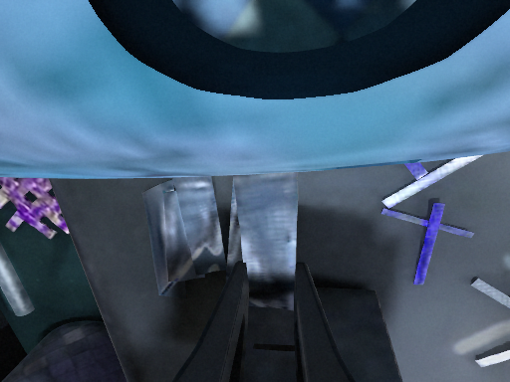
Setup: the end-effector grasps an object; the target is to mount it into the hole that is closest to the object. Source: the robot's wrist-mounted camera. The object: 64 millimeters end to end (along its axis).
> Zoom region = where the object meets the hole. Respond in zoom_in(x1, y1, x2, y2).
zoom_in(140, 122, 400, 382)
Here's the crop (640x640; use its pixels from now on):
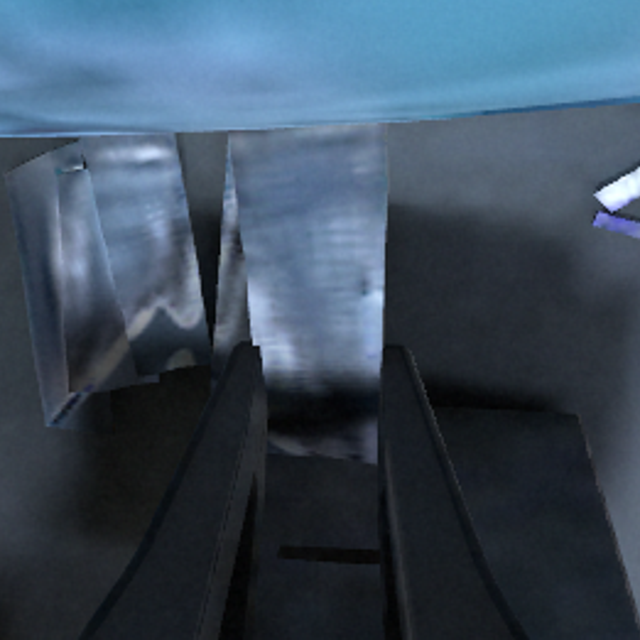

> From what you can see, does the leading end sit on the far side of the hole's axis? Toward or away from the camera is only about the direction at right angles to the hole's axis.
yes

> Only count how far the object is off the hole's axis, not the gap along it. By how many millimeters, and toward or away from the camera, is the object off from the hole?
1.8 mm away from the camera.

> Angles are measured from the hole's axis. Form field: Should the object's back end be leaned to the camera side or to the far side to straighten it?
The back end should be leaned 16° to the far side.

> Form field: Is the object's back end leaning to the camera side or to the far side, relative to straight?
The back end leans 16° to the camera side.

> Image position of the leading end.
(322, 458)

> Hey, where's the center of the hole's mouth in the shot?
(335, 555)

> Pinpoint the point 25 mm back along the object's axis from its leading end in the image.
(317, 355)

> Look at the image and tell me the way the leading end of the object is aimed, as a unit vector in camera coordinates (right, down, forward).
[0.06, 0.75, 0.66]

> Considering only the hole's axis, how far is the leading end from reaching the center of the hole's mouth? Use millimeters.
17.7 mm

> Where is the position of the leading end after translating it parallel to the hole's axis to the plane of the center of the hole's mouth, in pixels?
(324, 545)

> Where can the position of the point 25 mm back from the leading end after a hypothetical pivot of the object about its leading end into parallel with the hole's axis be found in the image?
(318, 316)
